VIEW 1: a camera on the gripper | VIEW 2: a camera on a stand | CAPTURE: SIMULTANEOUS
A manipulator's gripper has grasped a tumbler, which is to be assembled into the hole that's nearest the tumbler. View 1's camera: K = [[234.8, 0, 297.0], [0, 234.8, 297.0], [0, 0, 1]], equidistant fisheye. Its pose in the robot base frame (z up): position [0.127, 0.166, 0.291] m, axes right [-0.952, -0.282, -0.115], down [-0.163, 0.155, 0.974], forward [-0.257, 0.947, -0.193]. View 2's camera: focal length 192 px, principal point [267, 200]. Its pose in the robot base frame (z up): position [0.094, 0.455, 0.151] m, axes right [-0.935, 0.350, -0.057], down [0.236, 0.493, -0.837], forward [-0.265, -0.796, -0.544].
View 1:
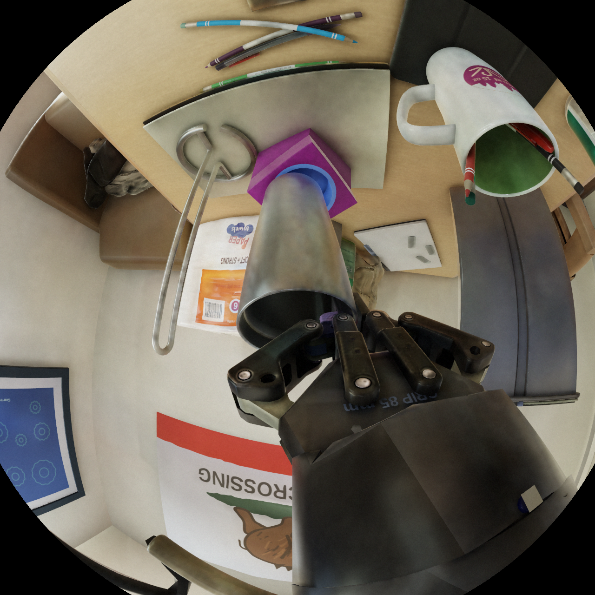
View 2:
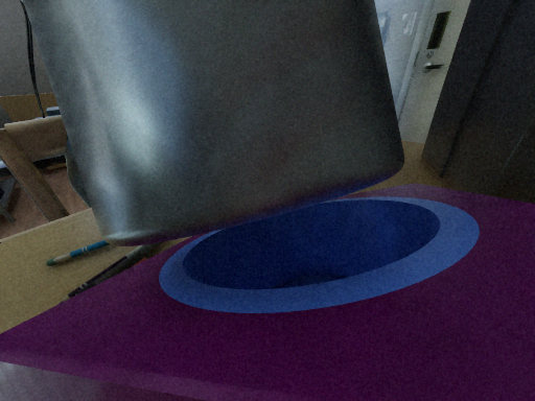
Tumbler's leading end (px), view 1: [293, 199]
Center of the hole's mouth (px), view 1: [303, 194]
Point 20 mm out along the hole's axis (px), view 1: [304, 201]
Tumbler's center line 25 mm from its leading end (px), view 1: [293, 207]
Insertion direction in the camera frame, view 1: [-0.03, -0.78, 0.62]
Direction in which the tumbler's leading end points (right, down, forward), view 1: [-0.03, -0.76, 0.65]
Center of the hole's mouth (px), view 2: [296, 225]
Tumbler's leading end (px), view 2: [259, 202]
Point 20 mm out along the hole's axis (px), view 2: [284, 168]
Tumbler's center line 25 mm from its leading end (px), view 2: [238, 119]
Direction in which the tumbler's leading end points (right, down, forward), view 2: [0.25, 0.97, 0.07]
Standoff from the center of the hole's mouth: 11.4 mm
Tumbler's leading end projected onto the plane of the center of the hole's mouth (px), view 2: [267, 238]
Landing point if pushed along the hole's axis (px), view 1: [293, 195]
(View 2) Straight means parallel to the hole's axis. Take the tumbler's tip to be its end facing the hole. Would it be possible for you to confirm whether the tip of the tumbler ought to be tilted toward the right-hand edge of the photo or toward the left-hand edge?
It ought to be tilted toward the left-hand edge.
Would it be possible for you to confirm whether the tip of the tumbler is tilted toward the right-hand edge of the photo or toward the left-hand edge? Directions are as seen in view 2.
It is tilted toward the right-hand edge.
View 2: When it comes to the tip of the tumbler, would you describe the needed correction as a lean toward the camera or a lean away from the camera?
Away
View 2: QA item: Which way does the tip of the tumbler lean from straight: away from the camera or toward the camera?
The tip leans 1.7° toward the camera.
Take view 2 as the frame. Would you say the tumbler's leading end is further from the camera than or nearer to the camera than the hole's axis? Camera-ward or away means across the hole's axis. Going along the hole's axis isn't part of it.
Nearer
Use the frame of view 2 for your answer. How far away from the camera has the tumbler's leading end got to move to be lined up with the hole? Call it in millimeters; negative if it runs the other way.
8.0
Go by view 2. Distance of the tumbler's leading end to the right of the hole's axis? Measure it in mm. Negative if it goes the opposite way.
-10.0
